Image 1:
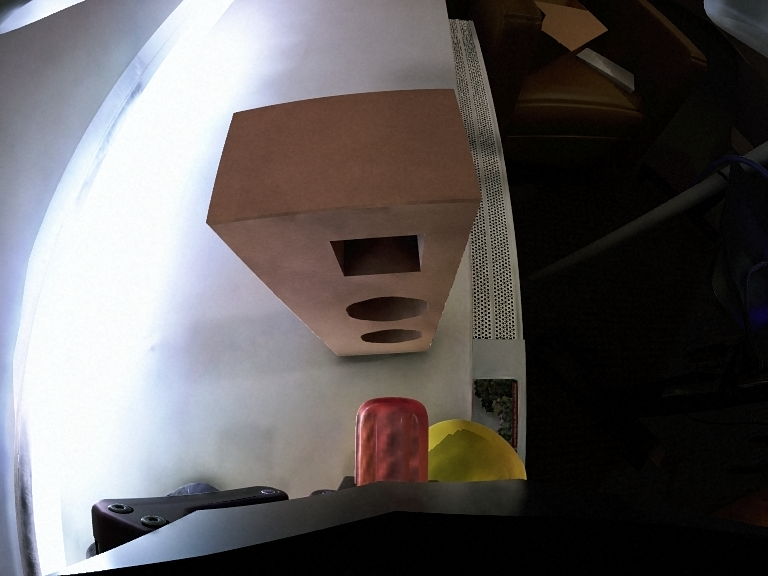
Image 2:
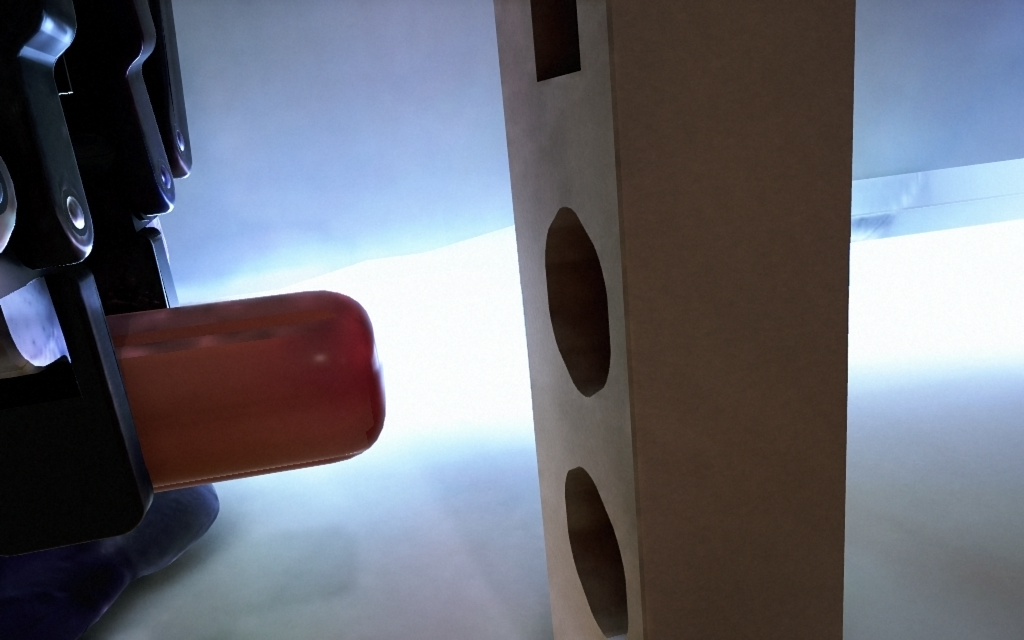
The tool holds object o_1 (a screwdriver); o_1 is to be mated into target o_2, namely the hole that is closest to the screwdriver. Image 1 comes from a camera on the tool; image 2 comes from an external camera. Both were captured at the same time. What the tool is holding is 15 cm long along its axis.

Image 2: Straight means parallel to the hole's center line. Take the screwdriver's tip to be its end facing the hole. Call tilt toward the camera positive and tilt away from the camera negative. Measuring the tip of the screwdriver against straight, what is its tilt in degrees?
+3°
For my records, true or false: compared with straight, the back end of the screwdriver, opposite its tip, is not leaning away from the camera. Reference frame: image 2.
False
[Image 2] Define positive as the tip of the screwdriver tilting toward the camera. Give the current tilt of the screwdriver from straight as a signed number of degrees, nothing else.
3
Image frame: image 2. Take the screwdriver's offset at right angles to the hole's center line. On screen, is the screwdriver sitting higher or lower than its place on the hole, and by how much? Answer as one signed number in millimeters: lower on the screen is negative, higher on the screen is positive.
-5.8 mm
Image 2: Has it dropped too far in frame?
Yes
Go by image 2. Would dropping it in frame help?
No
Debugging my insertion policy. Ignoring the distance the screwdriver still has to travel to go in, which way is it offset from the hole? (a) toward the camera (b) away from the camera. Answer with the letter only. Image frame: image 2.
b
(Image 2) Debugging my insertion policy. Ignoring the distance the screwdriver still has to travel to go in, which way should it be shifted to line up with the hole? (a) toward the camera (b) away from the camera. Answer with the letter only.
a
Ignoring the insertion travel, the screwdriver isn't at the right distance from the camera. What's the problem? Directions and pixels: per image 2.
It's too far from the camera.
